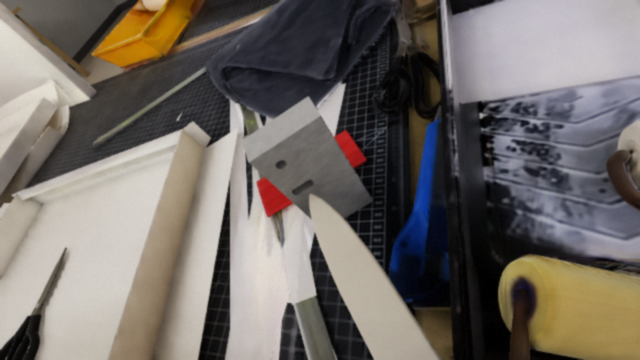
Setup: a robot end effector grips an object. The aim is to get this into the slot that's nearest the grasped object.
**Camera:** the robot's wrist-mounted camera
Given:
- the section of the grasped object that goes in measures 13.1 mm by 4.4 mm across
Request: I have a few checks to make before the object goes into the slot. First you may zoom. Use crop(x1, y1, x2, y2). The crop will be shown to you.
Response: crop(270, 140, 380, 250)
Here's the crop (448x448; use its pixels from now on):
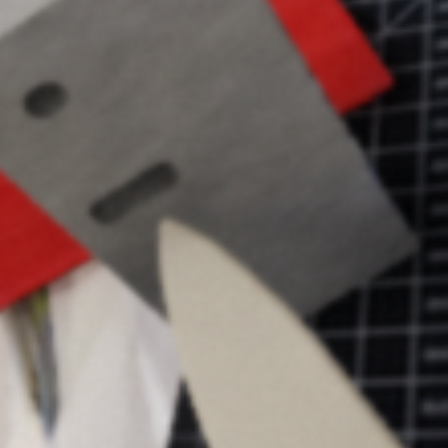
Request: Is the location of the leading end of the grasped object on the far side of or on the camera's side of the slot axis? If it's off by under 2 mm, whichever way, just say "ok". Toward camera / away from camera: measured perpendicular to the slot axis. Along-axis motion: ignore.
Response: far side
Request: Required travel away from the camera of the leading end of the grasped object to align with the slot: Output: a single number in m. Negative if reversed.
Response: -0.004
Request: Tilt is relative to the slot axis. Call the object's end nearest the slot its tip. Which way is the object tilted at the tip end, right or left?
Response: Left
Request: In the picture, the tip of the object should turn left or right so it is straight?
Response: right
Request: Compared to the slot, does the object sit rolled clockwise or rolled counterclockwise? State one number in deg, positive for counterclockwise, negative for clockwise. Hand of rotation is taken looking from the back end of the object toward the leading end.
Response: 2
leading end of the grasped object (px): (166, 220)
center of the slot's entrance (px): (134, 193)
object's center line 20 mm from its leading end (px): (220, 314)
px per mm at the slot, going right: 6.4
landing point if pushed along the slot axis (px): (158, 202)
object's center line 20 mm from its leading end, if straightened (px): (211, 318)
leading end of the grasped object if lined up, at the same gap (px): (142, 212)
